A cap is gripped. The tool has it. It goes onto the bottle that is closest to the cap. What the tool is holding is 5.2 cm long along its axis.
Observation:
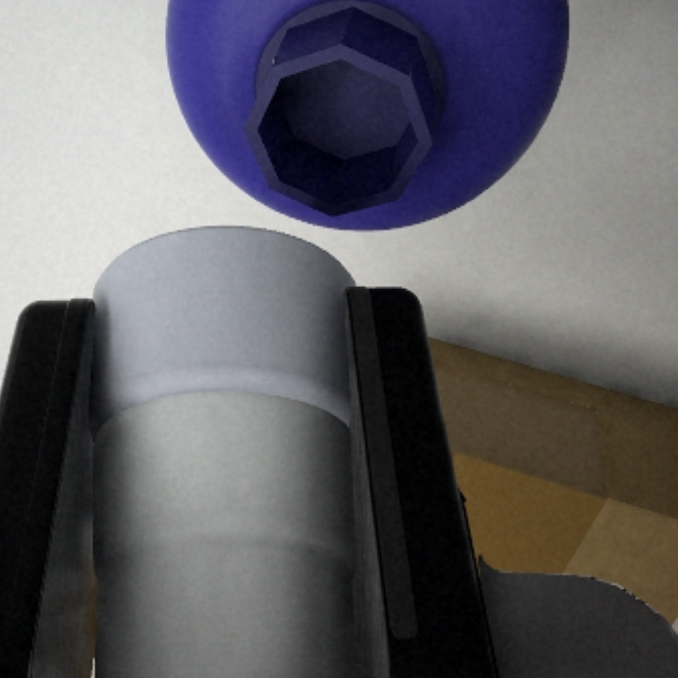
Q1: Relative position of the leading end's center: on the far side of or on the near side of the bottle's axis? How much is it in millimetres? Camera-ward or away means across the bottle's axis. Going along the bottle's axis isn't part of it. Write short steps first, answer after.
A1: Leading end at (225, 301), bottle at (336, 136)
Gap along the axis ≈ 21.3 mm
Pushed straight on, it lands at (265, 191)
Its miss has a component of 72.9 px to the far side
Scale that way ≈ 8.19 px/mm
Offset = 72.9 / 8.19 = 8.9 mm
=> 8.9 mm to the far side

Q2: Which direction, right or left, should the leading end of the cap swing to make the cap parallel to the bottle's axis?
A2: right

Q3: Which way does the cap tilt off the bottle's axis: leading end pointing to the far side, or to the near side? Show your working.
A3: If it were straight, the cap would be seen about 38° from end-on
It's seen about 58° from end-on
Its back end leans 58 - 38 = 20° to the far side, so its leading end points to the near side
=> near side

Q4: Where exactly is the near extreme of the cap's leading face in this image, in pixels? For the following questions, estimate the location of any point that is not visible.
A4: (260, 225)

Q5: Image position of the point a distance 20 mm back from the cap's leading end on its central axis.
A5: (225, 502)

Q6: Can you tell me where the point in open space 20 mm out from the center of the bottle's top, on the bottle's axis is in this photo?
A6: (309, 236)

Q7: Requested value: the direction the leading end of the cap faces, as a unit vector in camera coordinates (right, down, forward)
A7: [0.01, -0.86, 0.52]

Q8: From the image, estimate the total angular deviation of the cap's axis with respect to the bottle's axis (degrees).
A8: 25
